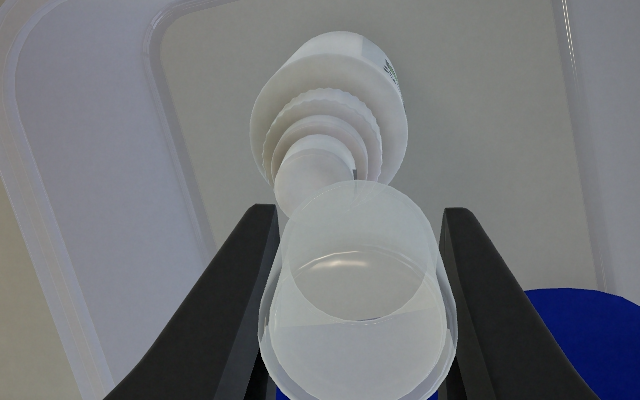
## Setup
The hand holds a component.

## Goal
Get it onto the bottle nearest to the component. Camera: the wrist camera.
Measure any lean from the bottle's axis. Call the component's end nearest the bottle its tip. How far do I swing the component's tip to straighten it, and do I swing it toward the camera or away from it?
2°, toward the camera
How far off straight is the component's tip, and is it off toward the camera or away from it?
2°, away from the camera
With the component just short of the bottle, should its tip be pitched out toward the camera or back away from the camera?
Out toward the camera
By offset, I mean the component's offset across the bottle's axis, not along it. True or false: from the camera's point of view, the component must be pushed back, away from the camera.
False
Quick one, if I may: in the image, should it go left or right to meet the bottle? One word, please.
left
